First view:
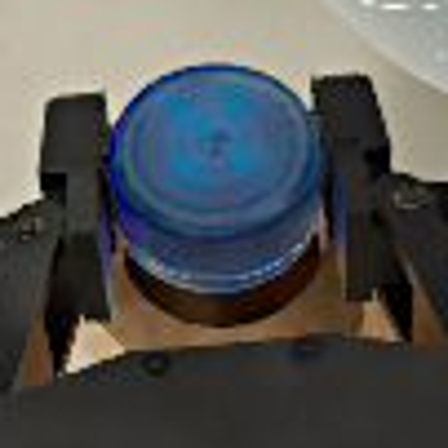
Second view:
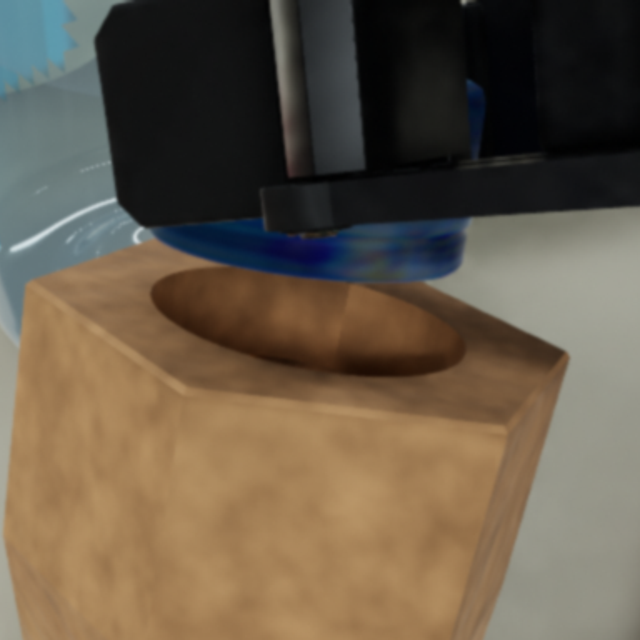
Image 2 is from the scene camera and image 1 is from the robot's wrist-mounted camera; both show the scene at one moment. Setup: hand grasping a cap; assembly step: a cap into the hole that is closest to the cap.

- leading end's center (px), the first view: (217, 203)
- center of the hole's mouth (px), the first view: (221, 232)
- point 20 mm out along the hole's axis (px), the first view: (218, 175)
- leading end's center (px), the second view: (304, 245)
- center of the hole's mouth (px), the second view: (309, 316)
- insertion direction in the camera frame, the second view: [-0.17, 0.88, 0.45]
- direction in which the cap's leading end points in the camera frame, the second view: [-0.11, 0.91, 0.40]
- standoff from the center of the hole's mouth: 6.9 mm
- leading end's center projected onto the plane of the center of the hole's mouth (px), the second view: (292, 312)
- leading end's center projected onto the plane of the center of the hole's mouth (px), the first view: (218, 222)
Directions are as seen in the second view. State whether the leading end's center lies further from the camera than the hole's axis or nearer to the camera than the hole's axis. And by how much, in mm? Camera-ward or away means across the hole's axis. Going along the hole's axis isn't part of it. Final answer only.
0.5 mm further
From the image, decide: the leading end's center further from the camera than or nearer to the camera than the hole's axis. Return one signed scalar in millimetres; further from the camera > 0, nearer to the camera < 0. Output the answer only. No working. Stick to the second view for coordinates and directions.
0.5
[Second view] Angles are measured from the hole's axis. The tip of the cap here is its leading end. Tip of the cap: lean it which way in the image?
Left
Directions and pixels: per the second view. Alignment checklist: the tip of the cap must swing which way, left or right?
left
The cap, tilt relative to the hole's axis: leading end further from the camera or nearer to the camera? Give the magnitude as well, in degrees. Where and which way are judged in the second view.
2.9° nearer
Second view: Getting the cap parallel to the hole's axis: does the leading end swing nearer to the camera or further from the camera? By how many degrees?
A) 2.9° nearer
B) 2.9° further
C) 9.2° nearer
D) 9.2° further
B
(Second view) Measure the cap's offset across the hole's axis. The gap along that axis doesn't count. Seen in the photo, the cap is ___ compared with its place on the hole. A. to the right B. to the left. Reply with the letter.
B
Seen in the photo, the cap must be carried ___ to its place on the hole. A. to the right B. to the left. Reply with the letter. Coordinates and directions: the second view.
A
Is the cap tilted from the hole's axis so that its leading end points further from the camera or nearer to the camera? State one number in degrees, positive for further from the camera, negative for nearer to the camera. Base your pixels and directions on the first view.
-4.8
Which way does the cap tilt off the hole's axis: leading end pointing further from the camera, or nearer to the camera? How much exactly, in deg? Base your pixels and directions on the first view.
4.8° nearer
